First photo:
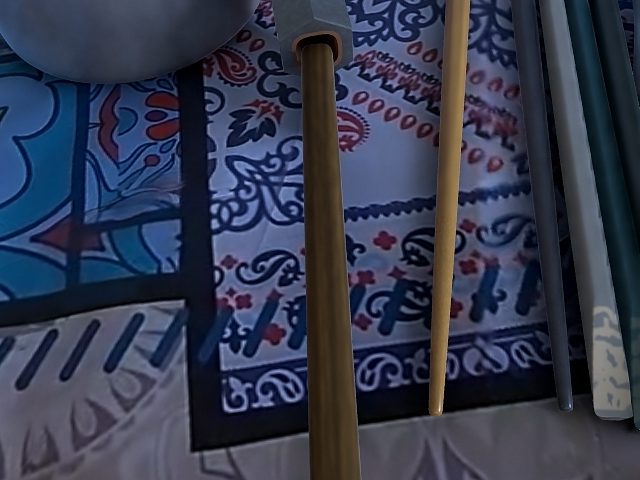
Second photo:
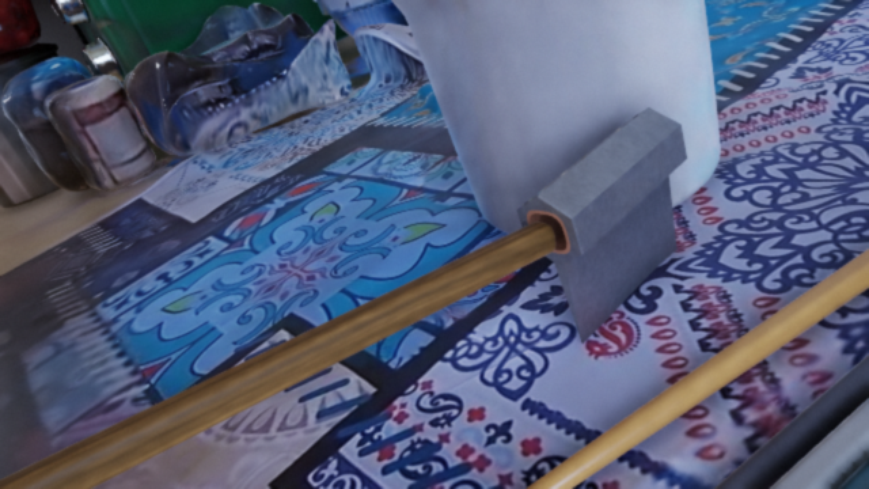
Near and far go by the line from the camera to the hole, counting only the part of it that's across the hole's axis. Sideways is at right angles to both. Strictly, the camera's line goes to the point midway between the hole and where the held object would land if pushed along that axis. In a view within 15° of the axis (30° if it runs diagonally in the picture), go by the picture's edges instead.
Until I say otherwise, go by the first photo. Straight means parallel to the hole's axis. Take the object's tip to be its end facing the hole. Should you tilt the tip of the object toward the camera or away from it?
toward
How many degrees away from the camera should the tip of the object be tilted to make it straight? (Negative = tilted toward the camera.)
-10°
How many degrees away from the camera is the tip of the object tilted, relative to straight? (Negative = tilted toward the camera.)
10°
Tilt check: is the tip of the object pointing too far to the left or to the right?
right
